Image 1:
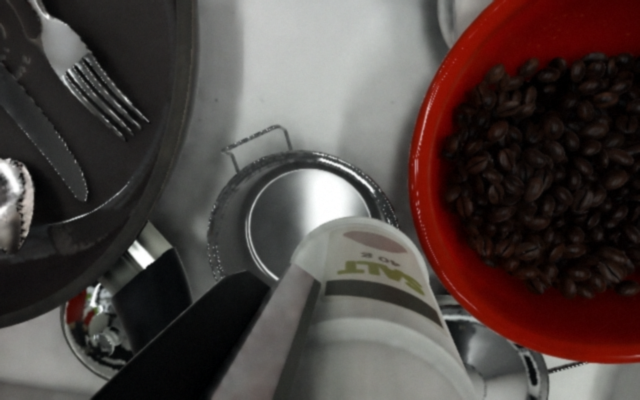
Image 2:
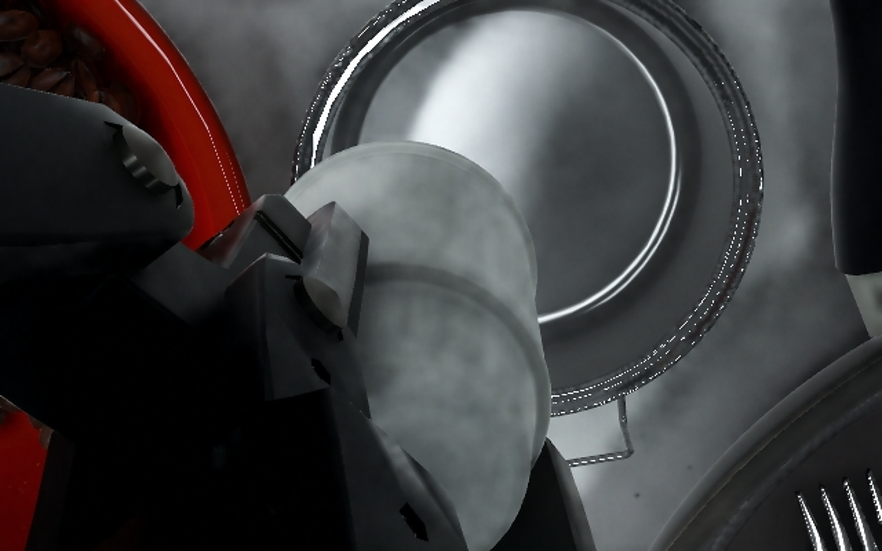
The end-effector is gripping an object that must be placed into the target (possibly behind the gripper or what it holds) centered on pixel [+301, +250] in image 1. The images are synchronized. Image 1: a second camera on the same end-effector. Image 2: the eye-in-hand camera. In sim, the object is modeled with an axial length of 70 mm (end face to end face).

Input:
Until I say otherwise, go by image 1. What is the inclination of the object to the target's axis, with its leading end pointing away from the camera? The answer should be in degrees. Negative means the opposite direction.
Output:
0

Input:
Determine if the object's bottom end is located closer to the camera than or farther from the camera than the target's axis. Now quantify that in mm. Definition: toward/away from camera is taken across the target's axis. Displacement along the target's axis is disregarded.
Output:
Closer, 11 mm
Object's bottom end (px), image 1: (355, 283)
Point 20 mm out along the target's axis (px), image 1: (294, 266)
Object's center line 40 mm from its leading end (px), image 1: (358, 374)
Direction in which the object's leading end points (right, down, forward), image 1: [0.11, -0.17, 0.98]
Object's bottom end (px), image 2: (398, 275)
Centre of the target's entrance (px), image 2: (528, 205)
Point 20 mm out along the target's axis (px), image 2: (538, 230)
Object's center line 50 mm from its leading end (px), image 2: (396, 406)
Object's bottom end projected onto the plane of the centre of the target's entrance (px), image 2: (401, 206)
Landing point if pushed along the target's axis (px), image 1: (352, 239)
